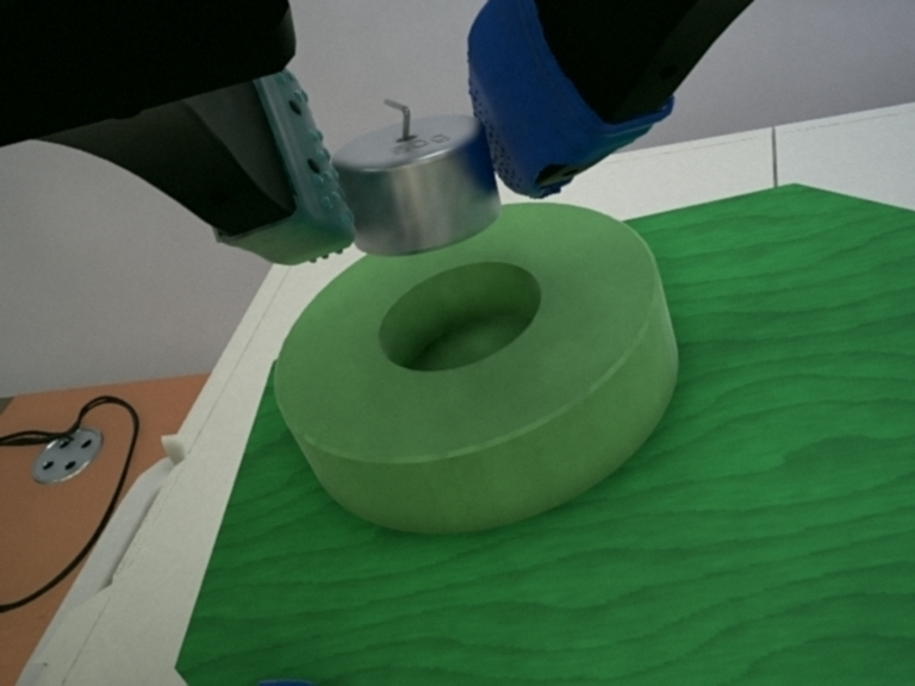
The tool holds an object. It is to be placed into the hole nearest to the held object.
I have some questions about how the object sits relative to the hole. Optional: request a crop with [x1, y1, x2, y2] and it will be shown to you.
[290, 10, 740, 460]
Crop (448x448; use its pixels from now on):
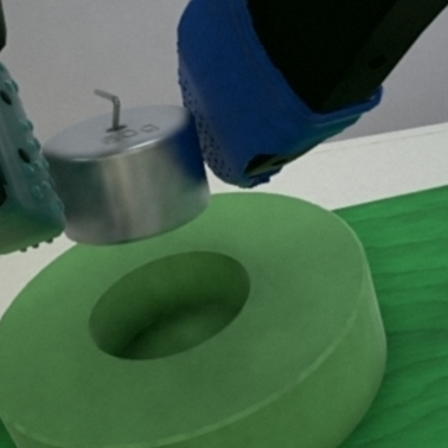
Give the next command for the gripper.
Tilt the object's back end 7.2° left and 9.8° toward the camera, pivoting on its lower end. Then guide it straight in.
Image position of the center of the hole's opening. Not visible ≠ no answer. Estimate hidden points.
(168, 302)
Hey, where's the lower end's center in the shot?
(138, 216)
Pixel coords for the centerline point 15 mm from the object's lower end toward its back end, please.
(115, 127)
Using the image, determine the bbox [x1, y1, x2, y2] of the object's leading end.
[64, 187, 212, 248]
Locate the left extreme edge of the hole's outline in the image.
(89, 333)
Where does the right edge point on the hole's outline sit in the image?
(247, 271)
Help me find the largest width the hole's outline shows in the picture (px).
170
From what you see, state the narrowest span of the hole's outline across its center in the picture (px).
95
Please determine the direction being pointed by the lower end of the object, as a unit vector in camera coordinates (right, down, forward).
[0.22, 0.87, 0.43]
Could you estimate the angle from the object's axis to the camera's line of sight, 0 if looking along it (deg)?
71.0
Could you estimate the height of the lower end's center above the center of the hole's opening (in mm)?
16.9
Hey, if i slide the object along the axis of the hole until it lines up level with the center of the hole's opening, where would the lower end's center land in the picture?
(169, 296)
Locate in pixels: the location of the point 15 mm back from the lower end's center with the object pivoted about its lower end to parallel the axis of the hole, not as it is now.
(106, 136)
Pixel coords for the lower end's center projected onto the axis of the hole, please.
(136, 221)
